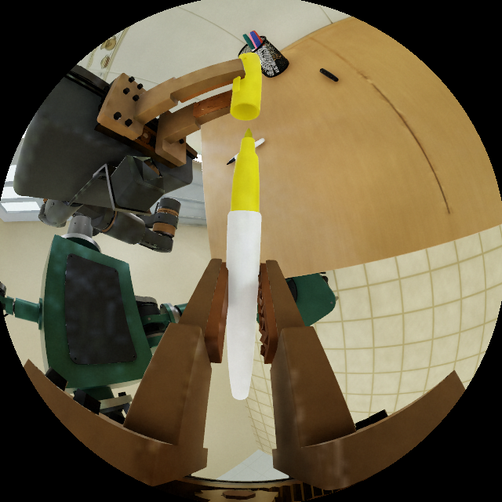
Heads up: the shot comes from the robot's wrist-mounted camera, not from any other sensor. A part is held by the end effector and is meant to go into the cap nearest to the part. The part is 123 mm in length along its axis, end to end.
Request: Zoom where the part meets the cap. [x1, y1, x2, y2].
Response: [200, 90, 330, 220]
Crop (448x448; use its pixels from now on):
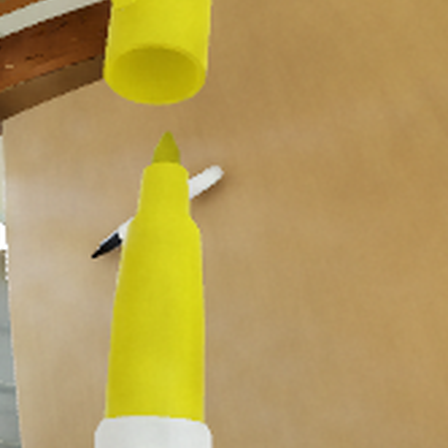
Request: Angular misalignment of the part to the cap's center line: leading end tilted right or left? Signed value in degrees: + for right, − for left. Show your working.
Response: Leading end at [167, 133]
30 mm back along its center line: [156, 369]
If it were straight, that would be at [152, 367]
The difference has a component of 4.4 px right
At about 9.57 px/mm, that's 4.4 / 9.57 = 0.5 mm
Its rear end leans asin(0.5 / 30) = 1° that way, so its leading end points left
Final answer: -1
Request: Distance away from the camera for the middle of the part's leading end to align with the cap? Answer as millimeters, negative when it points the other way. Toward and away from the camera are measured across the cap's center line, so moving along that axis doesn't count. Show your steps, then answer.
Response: Leading end at [167, 133], cap at [154, 75]
Gap along the axis ≈ 12.1 mm
Pushed straight in, it lands at [173, 64]
Its miss has a component of 11.8 px towards the camera
Scale that way ≈ 4.84 px/mm
Offset = 11.8 / 4.84 = 2.4 mm
Final answer: 2.4
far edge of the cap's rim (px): [152, 101]
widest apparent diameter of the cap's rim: 89 px
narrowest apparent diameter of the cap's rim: 54 px
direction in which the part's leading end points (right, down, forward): [0.04, -1.00, -0.07]
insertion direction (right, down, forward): [0.05, -1.00, -0.04]
